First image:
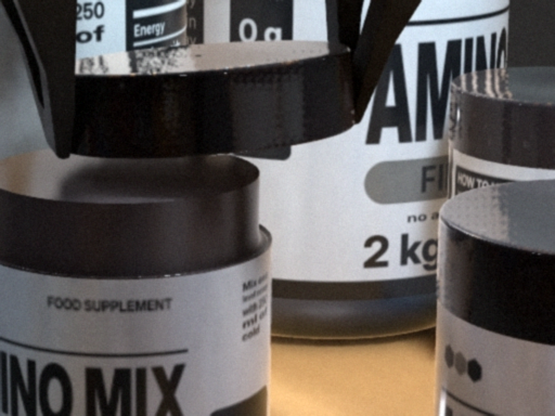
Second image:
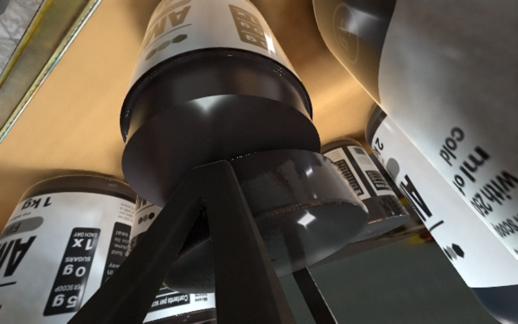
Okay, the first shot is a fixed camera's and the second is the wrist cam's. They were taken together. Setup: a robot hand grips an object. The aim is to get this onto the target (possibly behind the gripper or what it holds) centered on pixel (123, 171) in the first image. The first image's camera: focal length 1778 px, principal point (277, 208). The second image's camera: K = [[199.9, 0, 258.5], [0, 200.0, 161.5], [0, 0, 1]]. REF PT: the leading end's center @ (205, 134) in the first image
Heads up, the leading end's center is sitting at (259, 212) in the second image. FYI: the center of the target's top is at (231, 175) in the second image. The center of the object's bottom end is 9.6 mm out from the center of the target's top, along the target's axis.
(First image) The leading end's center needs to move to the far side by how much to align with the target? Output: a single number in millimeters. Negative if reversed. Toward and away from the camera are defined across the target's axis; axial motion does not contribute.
-10

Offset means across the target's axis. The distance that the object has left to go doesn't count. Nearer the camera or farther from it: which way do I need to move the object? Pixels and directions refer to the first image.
Nearer the camera.

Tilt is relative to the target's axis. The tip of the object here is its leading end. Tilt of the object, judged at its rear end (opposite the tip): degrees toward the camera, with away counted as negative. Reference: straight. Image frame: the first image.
-4°

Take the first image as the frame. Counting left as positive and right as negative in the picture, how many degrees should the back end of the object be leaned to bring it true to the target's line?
-5°

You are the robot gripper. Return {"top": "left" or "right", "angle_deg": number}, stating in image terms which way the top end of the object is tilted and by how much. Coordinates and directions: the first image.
{"top": "left", "angle_deg": 5}
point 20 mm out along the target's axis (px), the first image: (122, 106)
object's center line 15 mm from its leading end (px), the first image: (202, 86)
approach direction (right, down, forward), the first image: [-0.01, 0.97, 0.24]
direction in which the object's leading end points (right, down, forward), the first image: [0.07, 0.98, 0.18]
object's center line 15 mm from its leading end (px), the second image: (267, 239)
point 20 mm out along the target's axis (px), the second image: (237, 216)
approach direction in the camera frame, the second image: [-0.20, -0.78, 0.59]
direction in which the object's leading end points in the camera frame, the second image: [-0.26, -0.72, 0.64]
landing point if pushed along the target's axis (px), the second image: (255, 196)
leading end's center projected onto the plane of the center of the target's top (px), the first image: (205, 164)

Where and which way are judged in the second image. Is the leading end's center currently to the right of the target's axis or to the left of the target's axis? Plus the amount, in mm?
10 mm right

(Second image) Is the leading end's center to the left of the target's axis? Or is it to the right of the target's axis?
right
